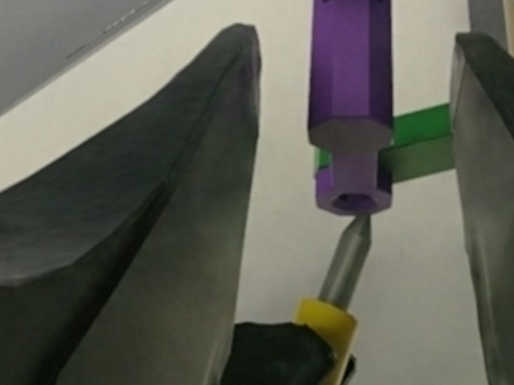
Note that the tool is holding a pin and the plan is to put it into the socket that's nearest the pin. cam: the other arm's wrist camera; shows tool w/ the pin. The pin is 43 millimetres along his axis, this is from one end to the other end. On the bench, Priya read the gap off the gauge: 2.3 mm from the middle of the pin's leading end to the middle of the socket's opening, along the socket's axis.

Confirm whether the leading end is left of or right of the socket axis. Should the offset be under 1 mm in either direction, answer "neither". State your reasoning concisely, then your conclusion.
Leading end at [365, 213], socket at [353, 201]
Gap along the axis ≈ 2.3 mm
Pushed straight in, it lands at [365, 203]
Its miss has a component of 11.9 px right
Scale that way ≈ 4.29 px/mm
Offset = 11.9 / 4.29 = 2.8 mm
Answer: right

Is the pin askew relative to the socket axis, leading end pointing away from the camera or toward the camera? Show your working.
If it were straight, the pin would be seen about 69° from end-on
It's seen about 76° from end-on
Its tail end leans 76 - 69 = 7° away from the camera, so its leading end points toward the camera
Answer: toward

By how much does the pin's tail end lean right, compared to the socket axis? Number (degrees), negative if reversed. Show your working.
Leading end at [365, 213]
20 mm back along its center line: [334, 300]
If it were straight, that would be at [366, 304]
The difference has a component of 32.4 px left
At about 4.57 px/mm, that's 32.4 / 4.57 = 7.1 mm
Its tail end leans asin(7.1 / 20) = 21° that way, so its leading end points right
Answer: -21
